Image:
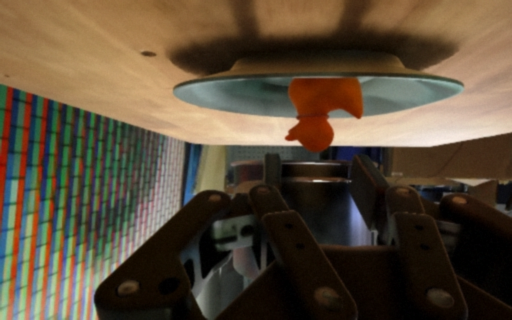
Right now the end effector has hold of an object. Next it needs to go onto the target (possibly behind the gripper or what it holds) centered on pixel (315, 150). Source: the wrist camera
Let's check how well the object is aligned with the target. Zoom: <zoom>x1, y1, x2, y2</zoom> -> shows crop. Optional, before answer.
<zoom>170, 80, 410, 320</zoom>
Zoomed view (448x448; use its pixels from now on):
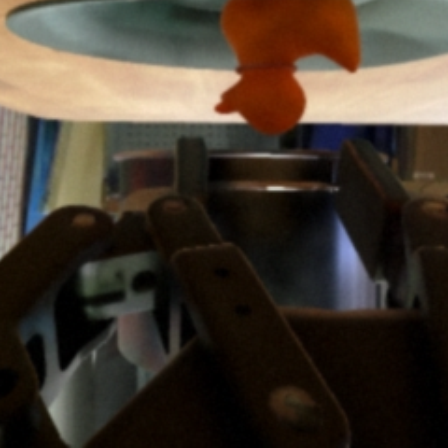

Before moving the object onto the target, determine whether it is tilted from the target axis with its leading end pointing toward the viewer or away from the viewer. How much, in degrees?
1° away

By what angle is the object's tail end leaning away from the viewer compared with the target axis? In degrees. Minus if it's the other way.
-1
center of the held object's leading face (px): (246, 155)
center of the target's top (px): (272, 131)
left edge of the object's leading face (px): (115, 155)
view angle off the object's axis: 87°
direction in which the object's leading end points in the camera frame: [0.01, -1.00, 0.06]
